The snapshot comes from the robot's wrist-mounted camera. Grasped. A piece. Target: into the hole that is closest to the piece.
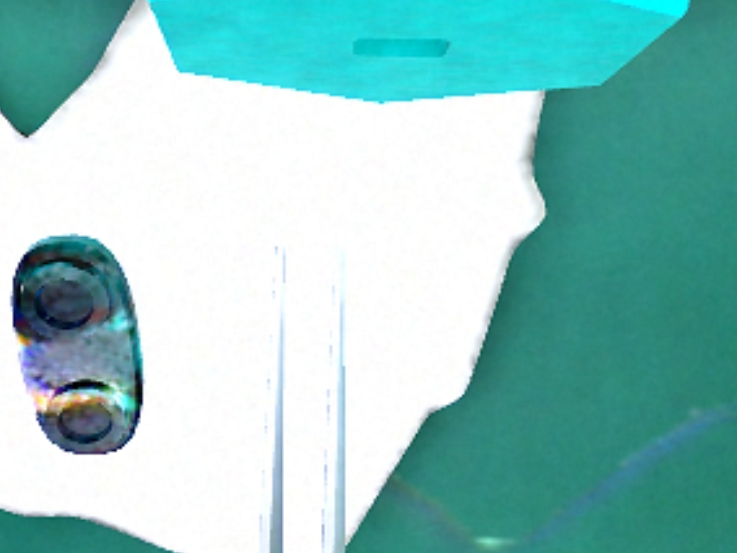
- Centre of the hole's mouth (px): (400, 48)
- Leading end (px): (309, 244)
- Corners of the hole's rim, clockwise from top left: (355, 37), (452, 40), (443, 58), (351, 55)
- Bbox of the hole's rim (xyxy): [351, 37, 452, 58]
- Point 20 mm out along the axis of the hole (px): (390, 287)
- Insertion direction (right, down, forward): [0.03, -1.00, -0.08]
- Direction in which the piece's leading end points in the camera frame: [0.02, -1.00, -0.07]
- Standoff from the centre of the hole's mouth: 16.6 mm
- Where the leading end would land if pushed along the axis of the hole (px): (316, 47)

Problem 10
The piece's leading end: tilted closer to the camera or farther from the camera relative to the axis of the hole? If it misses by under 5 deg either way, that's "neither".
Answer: neither

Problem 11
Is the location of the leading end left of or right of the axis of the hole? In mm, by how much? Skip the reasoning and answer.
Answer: Left, 7.1 mm

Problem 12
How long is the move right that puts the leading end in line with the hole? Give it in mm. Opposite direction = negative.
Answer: +7.1

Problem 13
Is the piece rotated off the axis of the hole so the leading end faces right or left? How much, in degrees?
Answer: 0 deg

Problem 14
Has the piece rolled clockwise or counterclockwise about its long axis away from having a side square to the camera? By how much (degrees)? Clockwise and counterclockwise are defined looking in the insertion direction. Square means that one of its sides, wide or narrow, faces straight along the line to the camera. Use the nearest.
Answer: Counterclockwise, 14 deg

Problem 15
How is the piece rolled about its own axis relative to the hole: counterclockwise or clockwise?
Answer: Counterclockwise
